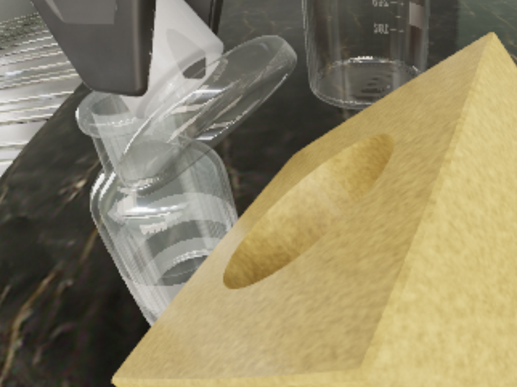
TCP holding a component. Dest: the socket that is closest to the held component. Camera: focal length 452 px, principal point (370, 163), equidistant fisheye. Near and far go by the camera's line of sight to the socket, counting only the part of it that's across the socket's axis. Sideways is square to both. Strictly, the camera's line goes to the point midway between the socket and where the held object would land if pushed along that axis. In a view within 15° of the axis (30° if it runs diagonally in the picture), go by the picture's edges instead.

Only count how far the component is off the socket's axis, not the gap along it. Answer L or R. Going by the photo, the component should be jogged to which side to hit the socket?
R

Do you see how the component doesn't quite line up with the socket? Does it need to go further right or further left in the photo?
It needs to go further right.

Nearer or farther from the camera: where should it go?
nearer

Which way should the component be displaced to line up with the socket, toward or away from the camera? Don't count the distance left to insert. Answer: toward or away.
toward

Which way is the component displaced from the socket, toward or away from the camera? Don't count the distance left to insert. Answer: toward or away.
away

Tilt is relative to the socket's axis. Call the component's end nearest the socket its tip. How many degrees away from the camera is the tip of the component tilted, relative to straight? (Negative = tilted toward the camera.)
-6°
